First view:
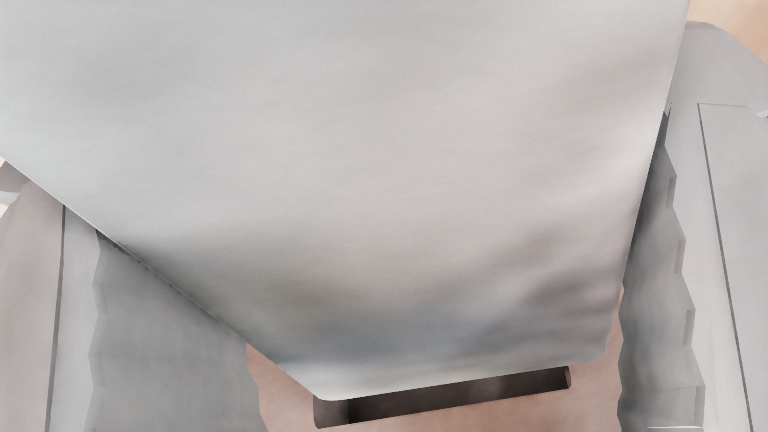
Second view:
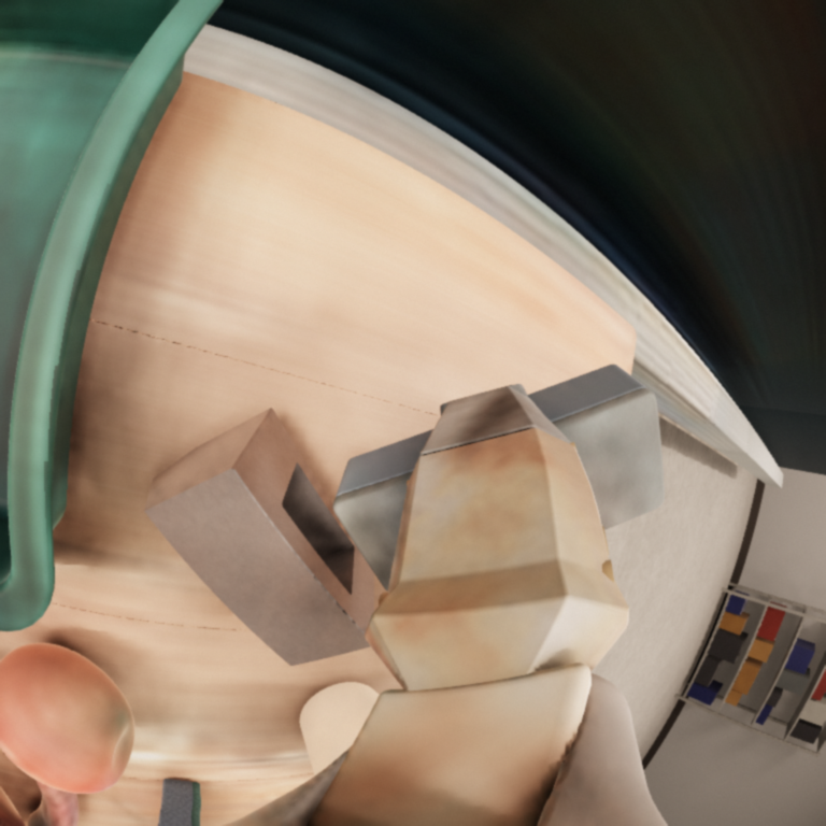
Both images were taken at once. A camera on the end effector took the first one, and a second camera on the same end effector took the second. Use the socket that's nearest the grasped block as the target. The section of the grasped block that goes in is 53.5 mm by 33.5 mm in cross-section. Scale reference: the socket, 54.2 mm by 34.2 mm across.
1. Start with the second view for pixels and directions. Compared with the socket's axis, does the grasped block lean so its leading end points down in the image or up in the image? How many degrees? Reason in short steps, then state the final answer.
Leading end at [365, 528]
50 mm back along its center line: [478, 495]
If it were straight, that would be at [474, 483]
The difference has a component of 11.7 px down in the image
At about 2.45 px/mm, that's 11.7 / 2.45 = 4.8 mm
Its tail end leans asin(4.8 / 50) = 6° that way, so its leading end points up in the image
=> up, 6°
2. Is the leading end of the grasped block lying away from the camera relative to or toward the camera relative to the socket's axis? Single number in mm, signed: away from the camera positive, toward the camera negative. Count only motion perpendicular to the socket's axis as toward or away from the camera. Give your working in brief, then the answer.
The second view: leading end at [365, 528], socket at [323, 529]
The first view: leading end at [448, 298], socket at [430, 332]
Let g be the gap along the axis, d the offset away from the second view's camera, and s the offset downward in the second view
s ≈ 6.5 mm
In the second view it looks 17.0 mm out along the axis: 0.92 g + 0.39 d - 0.01 s = 17.0
In the first view it looks 6.0 mm across the axis (right is positive): 0.76 d + 0.65 s = 6.0
Solving: g = 17.6 mm, d = 2.3 mm
=> 2.3
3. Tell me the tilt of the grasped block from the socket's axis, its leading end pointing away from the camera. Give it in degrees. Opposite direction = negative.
5
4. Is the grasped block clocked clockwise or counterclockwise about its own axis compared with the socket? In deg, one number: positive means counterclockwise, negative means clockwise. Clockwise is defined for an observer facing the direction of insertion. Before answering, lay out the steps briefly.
Across its leading end, its midline runs from [337, 482] to [390, 568]
Matched to the socket, that would run from [337, 482] to [390, 568]
So it's rolled about 0°
=> 0
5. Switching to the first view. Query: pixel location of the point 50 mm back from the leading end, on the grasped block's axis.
[406, 182]
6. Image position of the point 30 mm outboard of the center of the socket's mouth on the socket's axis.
[400, 268]
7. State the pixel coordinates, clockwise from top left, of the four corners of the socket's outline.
[309, 285], [540, 241], [573, 387], [313, 429]
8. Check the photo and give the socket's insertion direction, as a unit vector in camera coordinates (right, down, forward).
[0.24, 0.52, 0.82]
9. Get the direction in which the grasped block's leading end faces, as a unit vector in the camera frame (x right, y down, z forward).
[0.19, 0.42, 0.89]
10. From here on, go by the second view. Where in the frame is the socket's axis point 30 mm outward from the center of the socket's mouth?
[384, 504]
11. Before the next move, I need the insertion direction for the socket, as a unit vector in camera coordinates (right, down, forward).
[-0.91, 0.41, 0.08]
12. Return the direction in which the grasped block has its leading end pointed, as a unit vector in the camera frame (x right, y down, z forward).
[-0.92, 0.33, 0.19]
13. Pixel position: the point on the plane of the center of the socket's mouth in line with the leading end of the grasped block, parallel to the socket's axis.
[330, 542]
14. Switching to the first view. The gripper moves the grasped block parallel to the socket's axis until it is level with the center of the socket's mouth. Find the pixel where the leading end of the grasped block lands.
[462, 333]
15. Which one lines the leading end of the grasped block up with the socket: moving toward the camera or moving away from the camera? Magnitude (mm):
away, 3.2 mm
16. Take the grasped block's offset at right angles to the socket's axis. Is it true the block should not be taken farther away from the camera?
No
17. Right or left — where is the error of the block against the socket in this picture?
Right
